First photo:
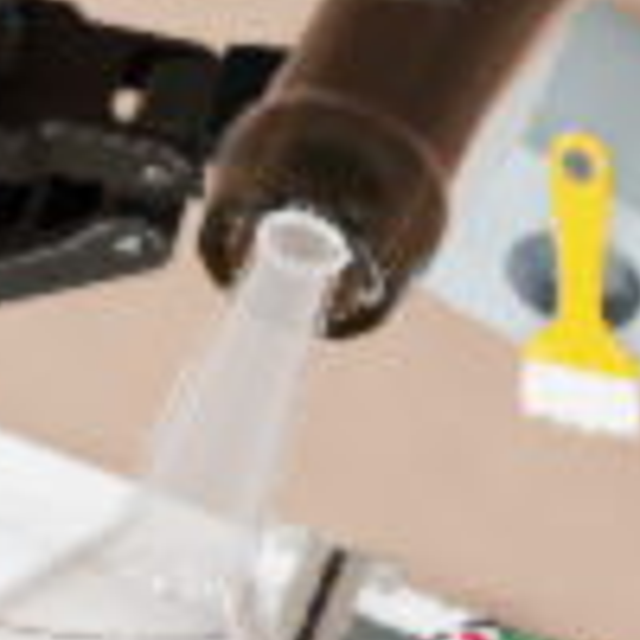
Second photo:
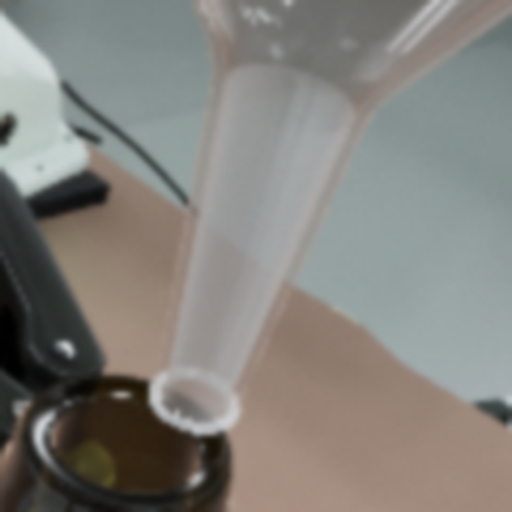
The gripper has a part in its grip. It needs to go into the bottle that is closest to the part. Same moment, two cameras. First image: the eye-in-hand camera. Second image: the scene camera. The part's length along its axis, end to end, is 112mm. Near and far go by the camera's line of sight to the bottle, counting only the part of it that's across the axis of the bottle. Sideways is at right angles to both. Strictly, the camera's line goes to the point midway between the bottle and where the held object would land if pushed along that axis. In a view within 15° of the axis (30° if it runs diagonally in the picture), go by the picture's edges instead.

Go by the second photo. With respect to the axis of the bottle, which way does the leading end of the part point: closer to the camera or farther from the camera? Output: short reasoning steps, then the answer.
Leading end at (193, 405)
50 mm back along its center line: (311, 26)
If it were straight, that would be at (305, 12)
The difference has a component of 11.3 px closer to the camera
At about 3.19 px/mm, that's 11.3 / 3.19 = 3.5 mm
Its back end leans asin(3.5 / 50) = 4° that way, so its leading end points farther from the camera
=> Farther
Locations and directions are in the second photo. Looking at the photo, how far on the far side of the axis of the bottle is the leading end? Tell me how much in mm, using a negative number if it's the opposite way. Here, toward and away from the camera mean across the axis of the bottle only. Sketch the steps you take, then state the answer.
The second photo: leading end at (193, 405), bottle at (128, 438)
The first photo: leading end at (304, 239), bottle at (293, 271)
Let g be the gap along the axis, d the offset away from the second photo's camera, and s the offset to the right in the second photo
s ≈ 7.1 mm
In the second photo it looks 6.4 mm out along the axis: 0.8 g + 0.6 d - 0.02 s = 6.4
In the first photo it looks -4.1 mm out along the axis: 0.81 g - 0.4 d - 0.42 s = -4.1
Solving: g = 2.4 mm, d = 7.7 mm
=> 7.7
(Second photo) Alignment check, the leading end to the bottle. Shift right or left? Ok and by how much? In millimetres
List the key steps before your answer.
Leading end at (193, 405), bottle at (128, 438)
Gap along the axis ≈ 2.4 mm
Pushed straight in, it lands at (189, 419)
Its miss has a component of 53.9 px right
Scale that way ≈ 7.59 px/mm
Offset = 53.9 / 7.59 = 7.1 mm
=> Left, 7.1 mm
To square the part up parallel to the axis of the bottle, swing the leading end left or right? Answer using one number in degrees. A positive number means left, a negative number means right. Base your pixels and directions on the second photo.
-1
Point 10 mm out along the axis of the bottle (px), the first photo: (265, 328)
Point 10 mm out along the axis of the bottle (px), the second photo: (143, 375)
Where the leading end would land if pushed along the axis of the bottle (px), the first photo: (310, 225)
